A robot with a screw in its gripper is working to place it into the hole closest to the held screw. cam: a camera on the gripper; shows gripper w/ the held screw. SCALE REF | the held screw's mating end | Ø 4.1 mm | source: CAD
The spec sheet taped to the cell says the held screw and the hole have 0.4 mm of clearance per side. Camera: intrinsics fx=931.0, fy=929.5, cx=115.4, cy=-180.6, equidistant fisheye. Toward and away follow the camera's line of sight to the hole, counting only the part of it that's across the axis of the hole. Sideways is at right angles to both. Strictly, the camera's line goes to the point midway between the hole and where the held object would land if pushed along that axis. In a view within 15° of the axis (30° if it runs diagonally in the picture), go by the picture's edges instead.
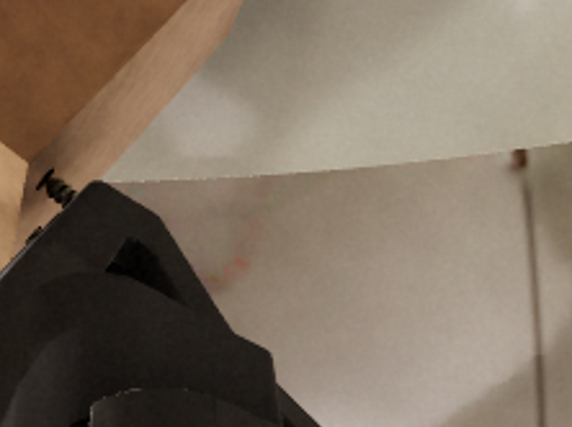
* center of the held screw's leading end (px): (47, 181)
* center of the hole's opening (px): (45, 179)
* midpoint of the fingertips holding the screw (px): (106, 217)
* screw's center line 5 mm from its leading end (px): (69, 199)
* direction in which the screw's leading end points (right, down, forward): [-0.78, -0.50, 0.38]
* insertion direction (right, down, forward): [-0.79, -0.48, 0.37]
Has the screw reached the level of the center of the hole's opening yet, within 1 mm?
yes
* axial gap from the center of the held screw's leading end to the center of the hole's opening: 0.1 mm
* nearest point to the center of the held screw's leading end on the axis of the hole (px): (46, 179)
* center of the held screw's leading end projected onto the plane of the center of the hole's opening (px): (46, 180)
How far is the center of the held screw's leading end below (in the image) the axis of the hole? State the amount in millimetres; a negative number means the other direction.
0.1
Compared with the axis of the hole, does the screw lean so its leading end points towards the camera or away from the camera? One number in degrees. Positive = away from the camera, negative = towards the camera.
0
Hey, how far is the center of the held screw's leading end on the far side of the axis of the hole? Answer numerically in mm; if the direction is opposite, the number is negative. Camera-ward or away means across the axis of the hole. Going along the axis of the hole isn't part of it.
1.6
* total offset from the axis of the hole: 1.6 mm
